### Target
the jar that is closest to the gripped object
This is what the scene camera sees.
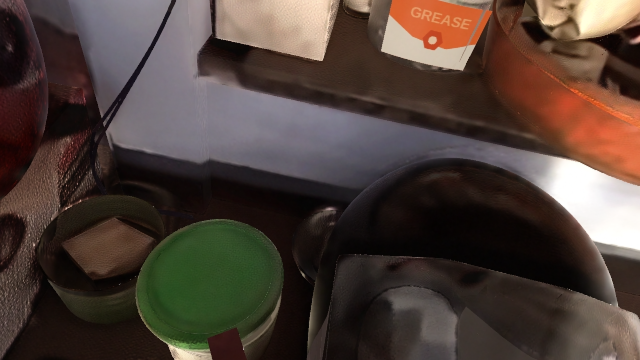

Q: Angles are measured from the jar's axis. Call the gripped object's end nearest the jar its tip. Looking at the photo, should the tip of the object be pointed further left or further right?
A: It should be pointed further left.
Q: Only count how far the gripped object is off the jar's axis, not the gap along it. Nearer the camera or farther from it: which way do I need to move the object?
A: Farther from it.
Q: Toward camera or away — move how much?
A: 4.4 mm away from the camera.
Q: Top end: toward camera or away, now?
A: away
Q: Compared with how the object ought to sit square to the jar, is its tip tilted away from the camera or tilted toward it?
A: Toward it
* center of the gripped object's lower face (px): (213, 282)
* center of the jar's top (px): (220, 291)
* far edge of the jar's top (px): (217, 240)
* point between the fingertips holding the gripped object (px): (224, 341)
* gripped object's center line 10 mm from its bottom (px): (211, 276)
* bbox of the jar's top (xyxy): [155, 241, 281, 354]
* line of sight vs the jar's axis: 27.9 deg
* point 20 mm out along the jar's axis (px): (220, 280)
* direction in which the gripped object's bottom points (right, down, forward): [-0.05, 0.69, 0.72]
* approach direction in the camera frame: [-0.16, 0.68, 0.72]
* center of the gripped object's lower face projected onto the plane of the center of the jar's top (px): (214, 297)
